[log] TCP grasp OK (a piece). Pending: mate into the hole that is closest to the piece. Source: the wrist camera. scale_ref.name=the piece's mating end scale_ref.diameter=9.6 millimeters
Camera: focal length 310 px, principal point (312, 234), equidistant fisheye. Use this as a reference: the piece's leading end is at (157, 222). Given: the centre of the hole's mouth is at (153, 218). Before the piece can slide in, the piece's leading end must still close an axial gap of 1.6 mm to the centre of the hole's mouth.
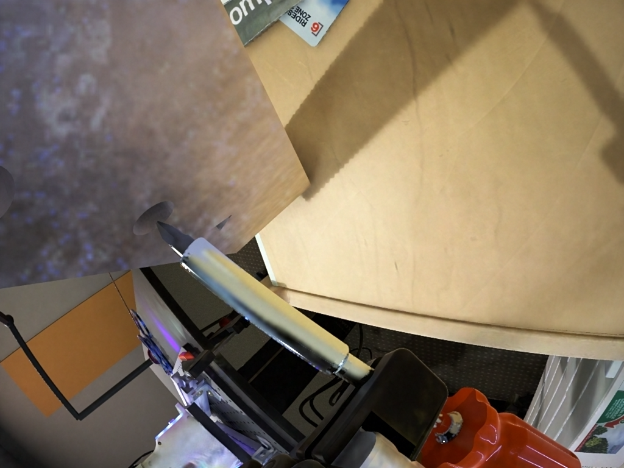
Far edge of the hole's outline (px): (159, 226)
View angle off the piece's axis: 66°
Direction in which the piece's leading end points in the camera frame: [-0.80, -0.60, 0.00]

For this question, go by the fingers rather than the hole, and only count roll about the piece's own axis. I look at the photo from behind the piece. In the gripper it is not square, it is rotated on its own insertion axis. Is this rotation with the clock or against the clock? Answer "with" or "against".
against

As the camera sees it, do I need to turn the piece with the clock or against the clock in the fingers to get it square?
with

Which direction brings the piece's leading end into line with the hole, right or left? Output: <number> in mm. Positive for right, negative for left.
0

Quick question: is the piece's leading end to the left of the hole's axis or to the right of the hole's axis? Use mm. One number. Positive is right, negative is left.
0
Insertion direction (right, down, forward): [-0.66, -0.75, 0.06]
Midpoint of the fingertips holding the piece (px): (409, 375)
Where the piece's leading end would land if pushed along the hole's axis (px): (154, 217)
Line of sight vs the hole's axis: 66°

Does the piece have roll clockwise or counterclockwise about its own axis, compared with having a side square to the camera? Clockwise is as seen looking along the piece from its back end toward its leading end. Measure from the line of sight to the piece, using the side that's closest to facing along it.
Counterclockwise
